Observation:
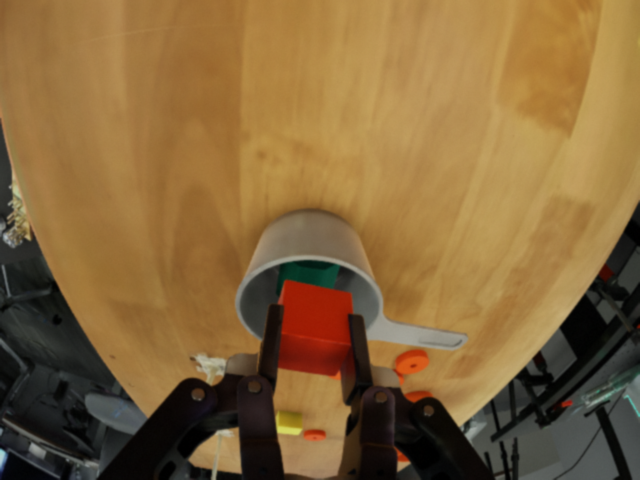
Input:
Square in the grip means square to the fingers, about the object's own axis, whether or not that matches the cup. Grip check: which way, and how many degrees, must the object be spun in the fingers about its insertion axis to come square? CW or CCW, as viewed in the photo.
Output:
CCW 5.1°

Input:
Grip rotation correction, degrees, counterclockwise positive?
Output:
+5.1°

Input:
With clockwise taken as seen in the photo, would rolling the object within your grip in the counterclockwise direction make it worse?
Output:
No

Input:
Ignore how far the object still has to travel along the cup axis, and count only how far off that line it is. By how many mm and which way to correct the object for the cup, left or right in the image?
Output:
1.3 mm left

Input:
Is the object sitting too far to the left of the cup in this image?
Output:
No

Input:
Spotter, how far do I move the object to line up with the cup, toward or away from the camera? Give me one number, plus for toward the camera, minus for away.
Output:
-20.2 mm
